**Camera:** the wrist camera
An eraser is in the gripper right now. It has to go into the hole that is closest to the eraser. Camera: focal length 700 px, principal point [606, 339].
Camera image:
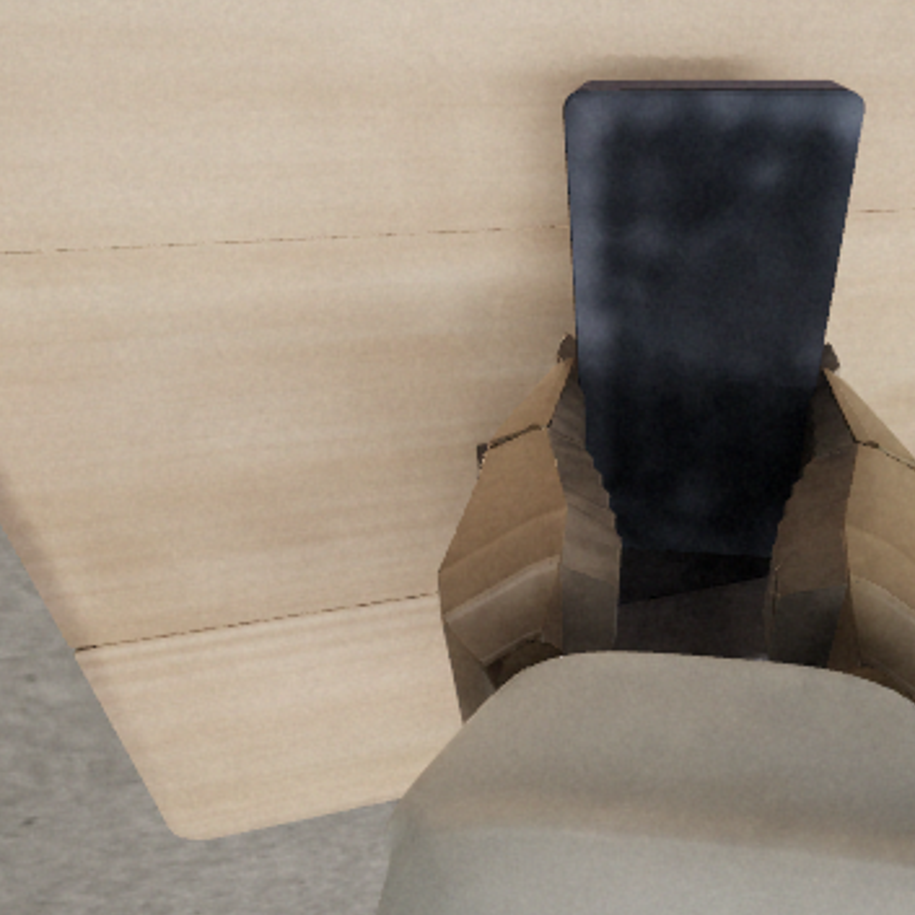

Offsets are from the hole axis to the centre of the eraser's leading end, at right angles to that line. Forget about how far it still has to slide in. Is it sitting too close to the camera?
No

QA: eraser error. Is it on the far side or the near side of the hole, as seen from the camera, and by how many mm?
Far side, 8 mm

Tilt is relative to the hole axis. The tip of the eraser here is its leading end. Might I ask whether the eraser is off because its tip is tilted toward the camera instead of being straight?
Yes

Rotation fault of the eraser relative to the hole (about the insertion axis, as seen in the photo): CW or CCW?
CW
